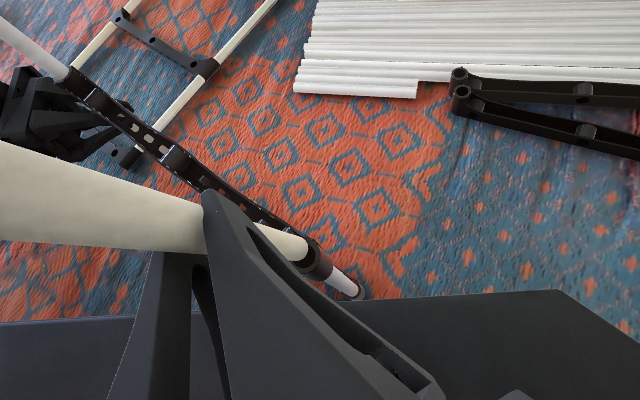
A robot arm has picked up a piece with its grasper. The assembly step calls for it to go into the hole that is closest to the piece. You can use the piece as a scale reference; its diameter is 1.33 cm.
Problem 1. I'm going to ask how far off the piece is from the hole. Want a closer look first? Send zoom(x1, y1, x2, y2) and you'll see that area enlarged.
zoom(240, 190, 340, 290)
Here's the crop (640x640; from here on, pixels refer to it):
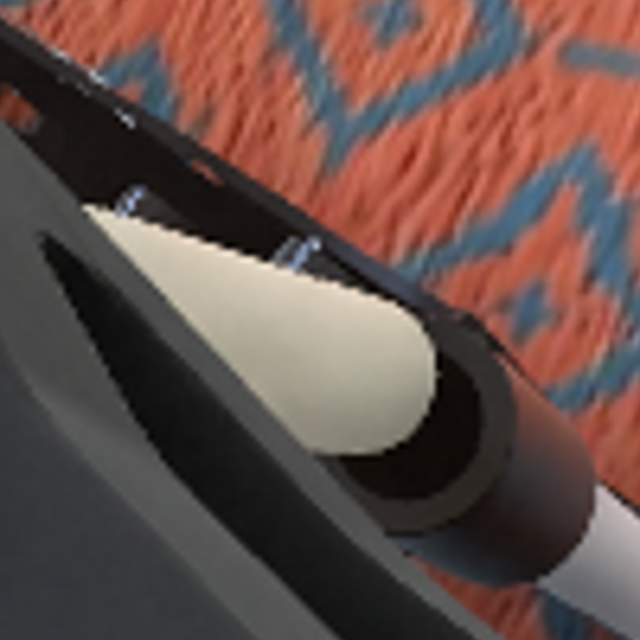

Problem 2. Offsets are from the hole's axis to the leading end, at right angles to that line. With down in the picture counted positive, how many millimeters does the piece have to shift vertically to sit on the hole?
3.4 mm

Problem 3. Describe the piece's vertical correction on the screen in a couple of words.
Move it down

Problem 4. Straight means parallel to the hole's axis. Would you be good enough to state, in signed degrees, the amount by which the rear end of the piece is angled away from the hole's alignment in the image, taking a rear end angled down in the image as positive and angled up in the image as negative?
+10°

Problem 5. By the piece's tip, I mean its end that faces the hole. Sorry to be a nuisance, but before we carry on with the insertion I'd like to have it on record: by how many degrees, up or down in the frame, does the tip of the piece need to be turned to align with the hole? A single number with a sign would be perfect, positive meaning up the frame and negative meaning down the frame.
-10°
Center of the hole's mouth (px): (408, 423)
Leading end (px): (360, 374)
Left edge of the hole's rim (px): (333, 427)
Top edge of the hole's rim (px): (409, 346)
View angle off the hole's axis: 20 degrees
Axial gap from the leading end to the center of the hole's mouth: 4.8 mm
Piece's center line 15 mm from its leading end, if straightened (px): (303, 333)
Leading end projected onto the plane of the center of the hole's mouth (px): (377, 386)
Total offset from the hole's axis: 4.4 mm
